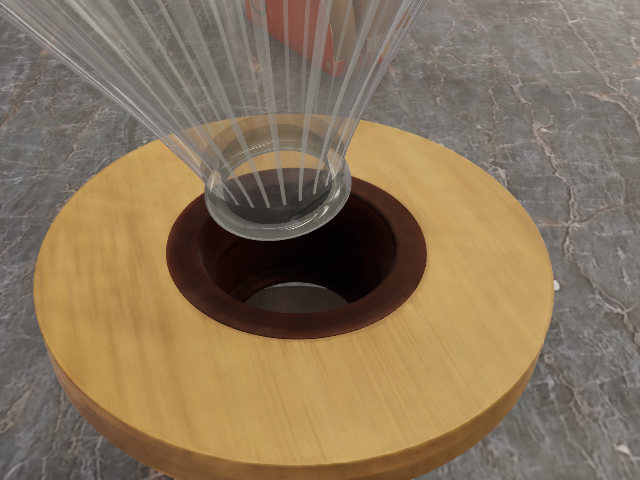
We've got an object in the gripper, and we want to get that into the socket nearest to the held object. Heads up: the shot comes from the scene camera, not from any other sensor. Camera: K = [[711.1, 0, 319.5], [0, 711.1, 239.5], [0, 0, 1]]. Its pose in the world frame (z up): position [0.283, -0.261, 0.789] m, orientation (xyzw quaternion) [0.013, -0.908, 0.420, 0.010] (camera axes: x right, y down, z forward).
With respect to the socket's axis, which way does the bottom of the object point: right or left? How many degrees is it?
right, 8°

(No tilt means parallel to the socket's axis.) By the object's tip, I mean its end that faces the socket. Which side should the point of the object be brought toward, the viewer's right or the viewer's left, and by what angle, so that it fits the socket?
The viewer's left, 8°

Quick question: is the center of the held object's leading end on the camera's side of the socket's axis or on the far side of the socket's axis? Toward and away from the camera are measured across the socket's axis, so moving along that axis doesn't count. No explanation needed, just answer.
far side

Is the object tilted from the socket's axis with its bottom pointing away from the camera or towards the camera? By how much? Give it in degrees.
away, 7°

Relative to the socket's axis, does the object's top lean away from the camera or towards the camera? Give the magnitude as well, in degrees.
towards, 7°

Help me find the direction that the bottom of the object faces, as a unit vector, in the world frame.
[-0.12, -0.12, -0.98]

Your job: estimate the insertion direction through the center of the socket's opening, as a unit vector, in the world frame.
[0.00, 0.00, -1.00]

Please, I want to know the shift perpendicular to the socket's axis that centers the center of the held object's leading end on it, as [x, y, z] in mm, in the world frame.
[-4.5, 2.3, 0.0]

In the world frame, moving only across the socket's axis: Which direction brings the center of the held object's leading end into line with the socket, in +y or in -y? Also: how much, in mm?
+y, 2.3 mm

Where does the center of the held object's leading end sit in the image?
(278, 189)

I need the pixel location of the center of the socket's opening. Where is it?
(297, 241)

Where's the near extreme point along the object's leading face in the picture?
(279, 243)

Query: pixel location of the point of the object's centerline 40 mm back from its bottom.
(248, 34)

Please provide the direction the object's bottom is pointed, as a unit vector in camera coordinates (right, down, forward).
[0.10, 0.67, 0.73]

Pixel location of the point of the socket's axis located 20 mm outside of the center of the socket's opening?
(298, 172)

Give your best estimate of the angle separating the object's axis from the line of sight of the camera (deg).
47°

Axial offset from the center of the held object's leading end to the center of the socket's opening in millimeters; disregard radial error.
13.5 mm

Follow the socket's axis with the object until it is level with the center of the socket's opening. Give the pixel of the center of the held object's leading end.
(279, 234)

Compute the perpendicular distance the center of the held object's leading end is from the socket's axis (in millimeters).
5.0 mm
